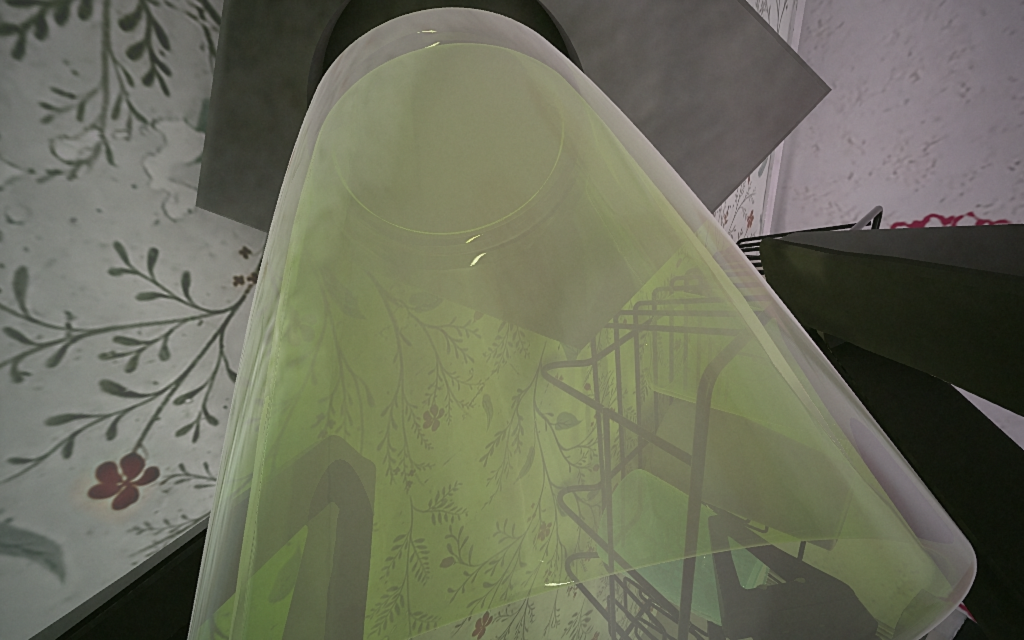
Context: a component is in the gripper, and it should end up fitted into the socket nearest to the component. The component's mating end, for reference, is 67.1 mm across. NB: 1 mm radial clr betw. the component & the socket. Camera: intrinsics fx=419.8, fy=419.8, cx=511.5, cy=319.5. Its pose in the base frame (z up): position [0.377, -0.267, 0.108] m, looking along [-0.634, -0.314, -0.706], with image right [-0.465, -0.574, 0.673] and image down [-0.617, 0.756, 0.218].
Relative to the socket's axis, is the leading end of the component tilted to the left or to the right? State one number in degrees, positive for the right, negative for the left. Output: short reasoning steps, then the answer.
Leading end at (454, 154)
50 mm back along its center line: (501, 343)
If it were straight, that would be at (456, 285)
The difference has a component of 47.5 px to the right
At about 6.2 px/mm, that's 47.5 / 6.2 = 7.7 mm
Its tail end leans asin(7.7 / 50) = 9° that way, so its leading end points to the left
Answer: -9
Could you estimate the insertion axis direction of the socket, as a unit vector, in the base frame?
[0.00, -0.68, -0.74]
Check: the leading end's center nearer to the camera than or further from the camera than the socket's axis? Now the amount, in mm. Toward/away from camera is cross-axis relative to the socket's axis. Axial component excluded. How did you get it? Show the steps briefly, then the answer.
Leading end at (454, 154), socket at (455, 140)
Gap along the axis ≈ 10.7 mm
Pushed straight in, it lands at (453, 137)
Its miss has a component of 2.3 px nearer to the camera
Scale that way ≈ 4.09 px/mm
Offset = 2.3 / 4.09 = 0.6 mm
Answer: 0.6 mm nearer
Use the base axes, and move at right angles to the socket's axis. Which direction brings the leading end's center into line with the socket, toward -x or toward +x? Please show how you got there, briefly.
Move to the right ≈ 0.3 mm, along [-0.53, -0.63, 0.57]
Move further from the camera ≈ 0.6 mm, along [-0.85, 0.39, -0.36]
x: 0.3 × -0.53 + 0.6 × -0.85 = -0.7 mm
Answer: -x
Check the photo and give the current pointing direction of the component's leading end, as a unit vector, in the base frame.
[0.34, -0.66, -0.67]
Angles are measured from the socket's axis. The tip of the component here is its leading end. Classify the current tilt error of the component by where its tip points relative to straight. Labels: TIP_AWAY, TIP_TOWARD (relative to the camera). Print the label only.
TIP_TOWARD
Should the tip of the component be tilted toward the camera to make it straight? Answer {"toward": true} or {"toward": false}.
{"toward": false}
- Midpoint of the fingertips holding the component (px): (523, 391)
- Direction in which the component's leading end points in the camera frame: [-0.23, -0.85, 0.46]
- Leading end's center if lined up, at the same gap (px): (455, 156)
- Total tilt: 20 degrees
